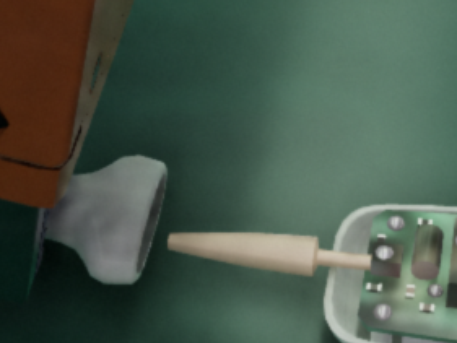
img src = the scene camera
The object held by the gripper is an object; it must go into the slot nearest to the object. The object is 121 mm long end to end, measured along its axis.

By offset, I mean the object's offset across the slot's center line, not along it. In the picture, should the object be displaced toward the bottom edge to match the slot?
No
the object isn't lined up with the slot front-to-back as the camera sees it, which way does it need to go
back, away from the camera
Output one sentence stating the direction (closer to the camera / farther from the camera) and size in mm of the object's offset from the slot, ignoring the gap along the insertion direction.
The object is 5.8 mm closer to the camera.
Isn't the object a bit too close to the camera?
Yes
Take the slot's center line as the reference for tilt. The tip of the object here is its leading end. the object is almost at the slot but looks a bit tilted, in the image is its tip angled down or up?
its tip is angled down.
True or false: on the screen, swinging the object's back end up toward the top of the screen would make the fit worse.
True
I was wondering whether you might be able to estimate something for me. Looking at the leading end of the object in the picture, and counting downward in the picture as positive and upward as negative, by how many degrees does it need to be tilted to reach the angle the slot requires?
-3°
